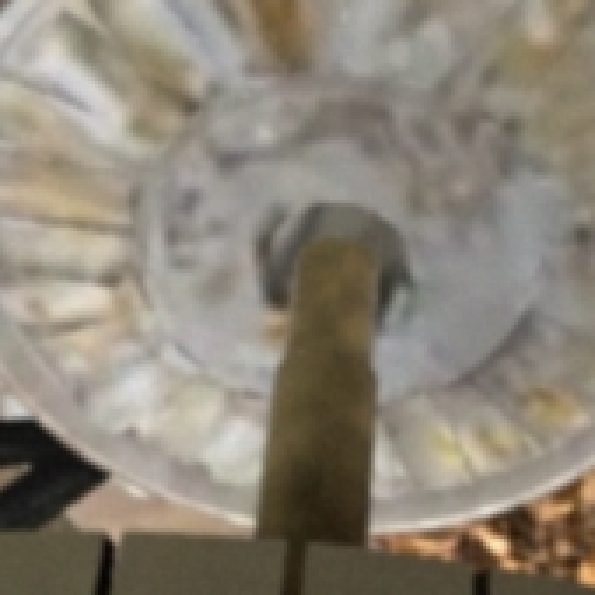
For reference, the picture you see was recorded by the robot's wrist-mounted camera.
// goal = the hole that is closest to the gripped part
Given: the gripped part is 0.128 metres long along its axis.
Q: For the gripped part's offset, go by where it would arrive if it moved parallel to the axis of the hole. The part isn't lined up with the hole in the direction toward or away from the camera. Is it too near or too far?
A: Too near

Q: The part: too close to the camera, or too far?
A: Too close

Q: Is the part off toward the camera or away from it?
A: toward

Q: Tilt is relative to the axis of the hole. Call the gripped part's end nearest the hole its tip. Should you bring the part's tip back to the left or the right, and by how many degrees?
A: The left, 2°

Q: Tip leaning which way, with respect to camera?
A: Toward the camera.

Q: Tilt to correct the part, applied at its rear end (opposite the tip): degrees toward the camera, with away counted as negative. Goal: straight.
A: 13°
